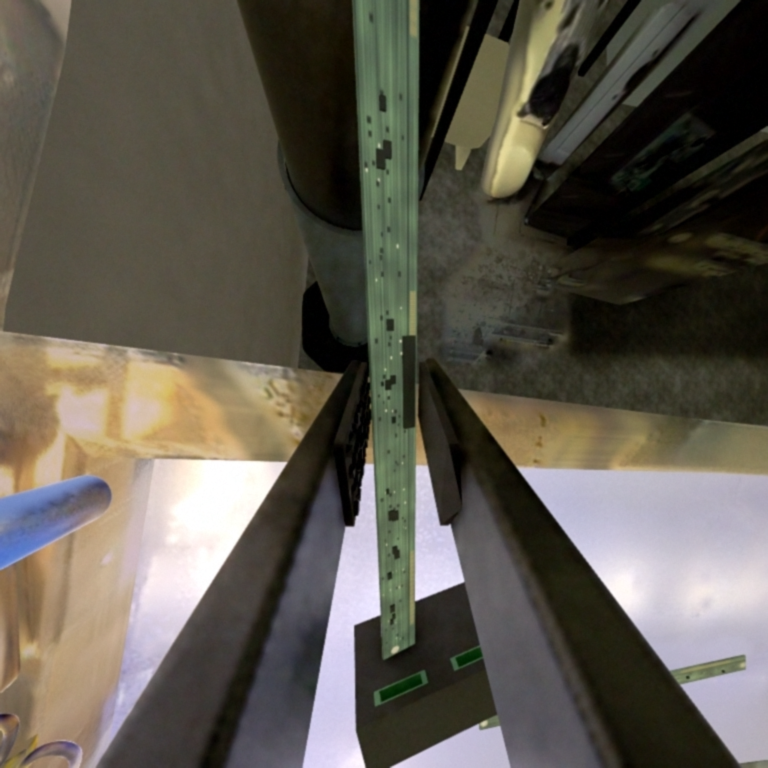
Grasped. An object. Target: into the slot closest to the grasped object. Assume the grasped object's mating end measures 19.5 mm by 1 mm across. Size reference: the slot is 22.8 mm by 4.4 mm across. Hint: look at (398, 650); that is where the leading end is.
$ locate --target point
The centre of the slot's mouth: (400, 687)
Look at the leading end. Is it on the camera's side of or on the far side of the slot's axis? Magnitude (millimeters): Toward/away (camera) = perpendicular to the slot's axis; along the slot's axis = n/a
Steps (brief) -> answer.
Leading end at (398, 650), slot at (400, 687)
Gap along the axis ≈ 3.9 mm
Pushed straight in, it lands at (400, 656)
Its miss has a component of 27.7 px away from the camera
Scale that way ≈ 2.28 px/mm
Offset = 27.7 / 2.28 = 12.1 mm
Final answer: 12.1 mm to the far side
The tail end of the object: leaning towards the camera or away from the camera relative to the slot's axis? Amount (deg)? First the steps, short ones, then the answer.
If it were straight, the object would be seen about 40° from end-on
It's seen about 26° from end-on
Its tail end leans 40 - 26 = 14° towards the camera, so its leading end points away from the camera
Final answer: 14 deg towards
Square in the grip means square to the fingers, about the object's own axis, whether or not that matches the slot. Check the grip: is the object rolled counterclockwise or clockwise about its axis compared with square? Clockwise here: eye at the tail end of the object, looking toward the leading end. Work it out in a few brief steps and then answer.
Across its leading end, its midline runs from (382, 659) to (414, 642)
Square in the fingers, that would run from (381, 650) to (416, 650)
So it's rolled about 21° counterclockwise
Final answer: counterclockwise
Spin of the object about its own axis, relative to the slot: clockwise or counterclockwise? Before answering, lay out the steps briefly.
Across its leading end, its midline runs from (382, 659) to (414, 642)
Matched to the slot, that would run from (382, 655) to (415, 646)
So it's rolled about 9° counterclockwise
Final answer: counterclockwise
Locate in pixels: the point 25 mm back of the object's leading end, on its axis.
(398, 619)
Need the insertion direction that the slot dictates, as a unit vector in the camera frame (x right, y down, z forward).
[0.23, 0.97, 0.04]
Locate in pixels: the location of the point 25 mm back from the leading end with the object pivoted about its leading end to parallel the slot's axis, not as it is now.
(388, 609)
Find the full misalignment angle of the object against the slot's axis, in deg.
17
